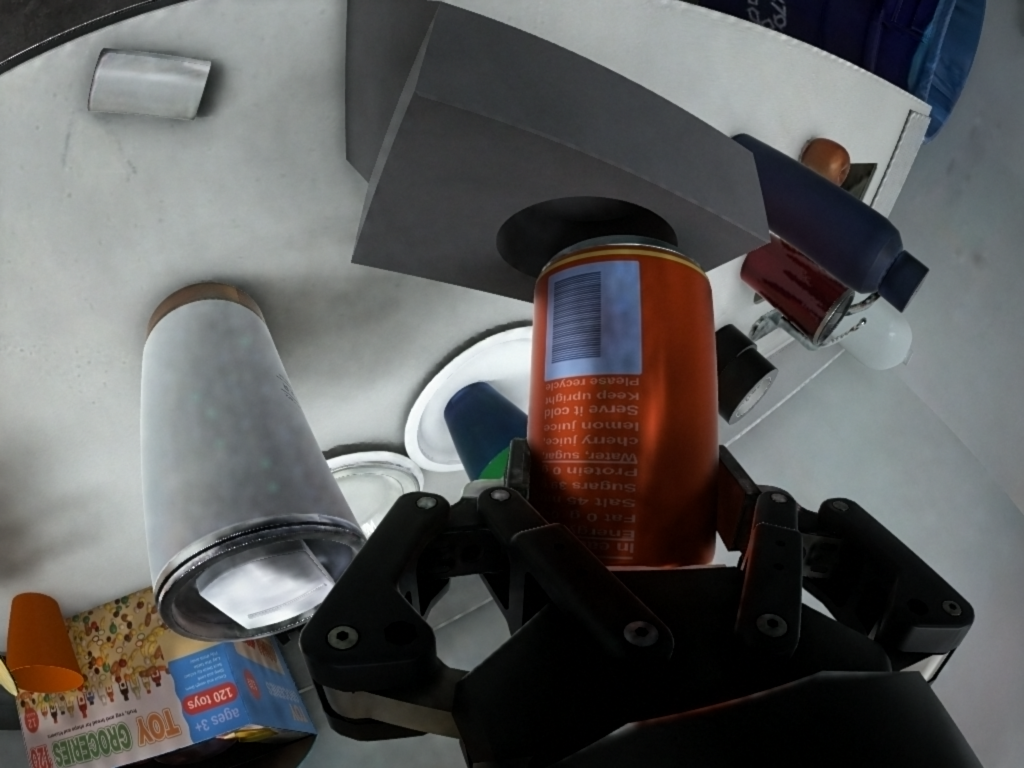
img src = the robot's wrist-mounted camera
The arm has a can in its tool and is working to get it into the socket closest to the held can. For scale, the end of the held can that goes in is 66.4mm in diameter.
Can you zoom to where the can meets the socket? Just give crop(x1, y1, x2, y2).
crop(340, 110, 920, 690)
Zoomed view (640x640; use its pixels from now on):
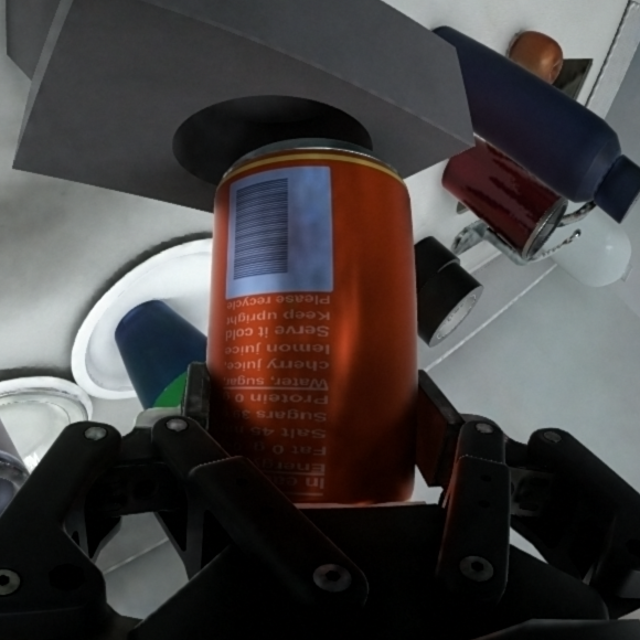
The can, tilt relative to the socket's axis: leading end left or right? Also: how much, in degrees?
0.2 degrees right
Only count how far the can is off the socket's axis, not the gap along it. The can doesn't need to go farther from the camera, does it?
No, it doesn't.
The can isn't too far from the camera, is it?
Yes, it is.
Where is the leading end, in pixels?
[311, 174]
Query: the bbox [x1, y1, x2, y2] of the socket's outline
[172, 95, 372, 193]
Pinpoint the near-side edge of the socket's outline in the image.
[266, 94]
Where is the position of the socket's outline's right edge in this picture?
[372, 154]
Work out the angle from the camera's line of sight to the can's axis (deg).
63.9
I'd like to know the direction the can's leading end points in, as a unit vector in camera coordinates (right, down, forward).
[0.07, -0.98, 0.21]
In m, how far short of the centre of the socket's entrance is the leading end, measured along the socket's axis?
0.0049 m
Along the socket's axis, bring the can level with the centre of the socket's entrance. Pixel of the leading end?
[311, 162]
